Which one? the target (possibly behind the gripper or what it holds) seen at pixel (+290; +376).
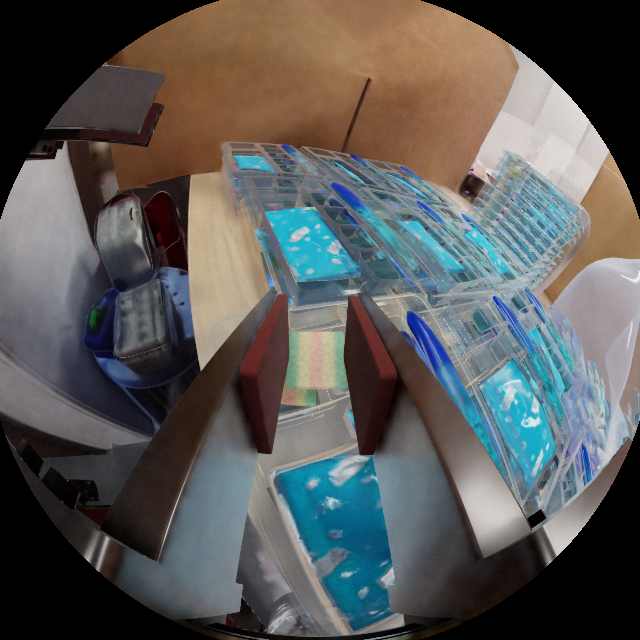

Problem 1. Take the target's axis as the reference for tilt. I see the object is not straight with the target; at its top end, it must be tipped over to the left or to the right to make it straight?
It must be tipped to the right.
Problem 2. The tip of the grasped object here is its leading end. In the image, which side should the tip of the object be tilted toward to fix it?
Left
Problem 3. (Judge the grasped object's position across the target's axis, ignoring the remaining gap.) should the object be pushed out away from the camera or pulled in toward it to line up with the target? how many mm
pulled in toward the camera, 5.2 mm
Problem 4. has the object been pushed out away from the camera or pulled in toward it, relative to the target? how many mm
pushed out away from the camera, 5.2 mm
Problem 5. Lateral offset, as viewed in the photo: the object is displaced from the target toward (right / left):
Right
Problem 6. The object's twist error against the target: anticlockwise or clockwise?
The twist error is anticlockwise.
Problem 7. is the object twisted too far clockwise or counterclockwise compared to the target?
counterclockwise
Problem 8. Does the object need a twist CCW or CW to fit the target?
It needs a 2° twist CW.
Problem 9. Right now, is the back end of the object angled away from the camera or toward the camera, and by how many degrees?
Toward the camera, 8 degrees
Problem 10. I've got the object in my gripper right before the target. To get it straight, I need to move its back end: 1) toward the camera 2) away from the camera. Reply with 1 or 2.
2
